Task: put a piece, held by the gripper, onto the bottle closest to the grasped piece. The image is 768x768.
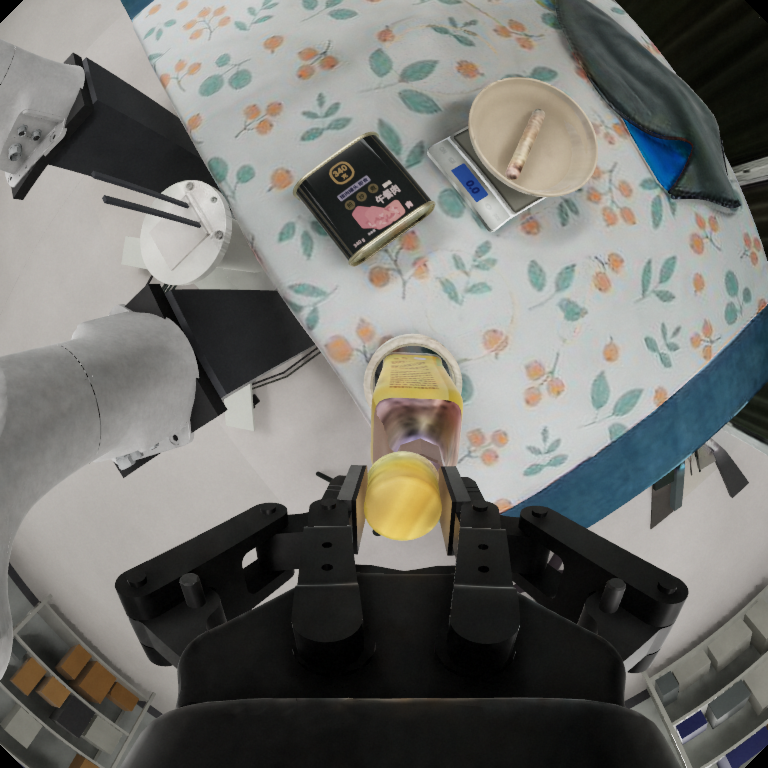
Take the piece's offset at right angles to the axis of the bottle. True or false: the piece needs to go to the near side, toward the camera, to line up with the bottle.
False
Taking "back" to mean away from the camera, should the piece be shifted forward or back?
back
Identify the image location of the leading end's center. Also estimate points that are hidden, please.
[402, 484]
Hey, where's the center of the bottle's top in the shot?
[419, 480]
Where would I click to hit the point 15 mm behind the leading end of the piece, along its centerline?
[402, 502]
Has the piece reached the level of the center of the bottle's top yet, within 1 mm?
no
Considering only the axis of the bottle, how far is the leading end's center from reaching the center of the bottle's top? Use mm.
7.1 mm
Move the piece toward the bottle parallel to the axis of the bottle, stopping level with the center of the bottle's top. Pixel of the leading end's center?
[403, 476]
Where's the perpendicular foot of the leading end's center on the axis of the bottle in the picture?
[420, 487]
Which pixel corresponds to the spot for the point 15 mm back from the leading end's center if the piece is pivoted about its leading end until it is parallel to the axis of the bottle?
[402, 502]
